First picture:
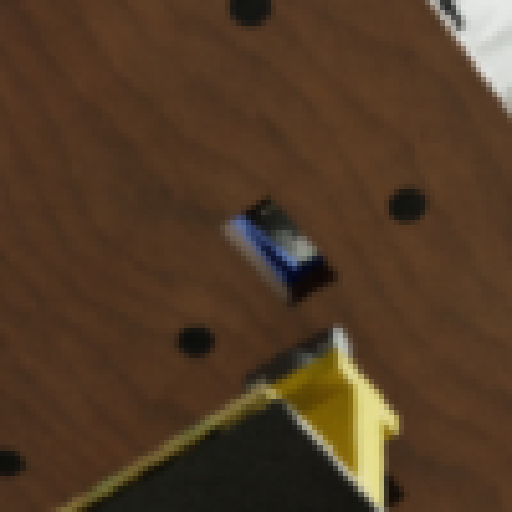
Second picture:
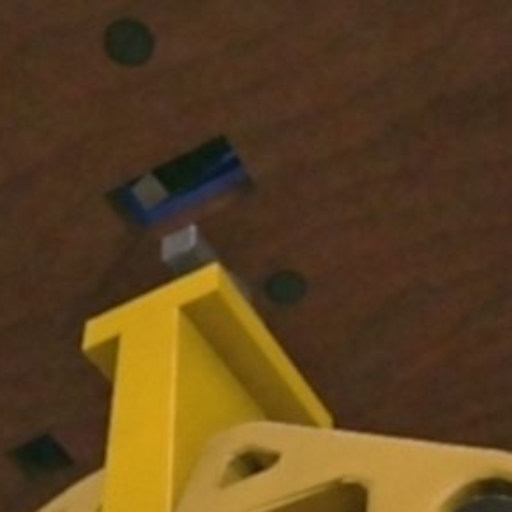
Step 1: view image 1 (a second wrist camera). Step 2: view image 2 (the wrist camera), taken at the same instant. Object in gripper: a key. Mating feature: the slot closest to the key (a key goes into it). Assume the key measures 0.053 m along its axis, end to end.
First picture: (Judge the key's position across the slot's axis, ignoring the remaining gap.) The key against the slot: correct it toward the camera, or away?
toward the camera
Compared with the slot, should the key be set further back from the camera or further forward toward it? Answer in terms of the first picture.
Further forward
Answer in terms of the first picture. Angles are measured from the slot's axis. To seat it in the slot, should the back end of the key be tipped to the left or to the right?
right
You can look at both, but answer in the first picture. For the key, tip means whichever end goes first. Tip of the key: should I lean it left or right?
Left.
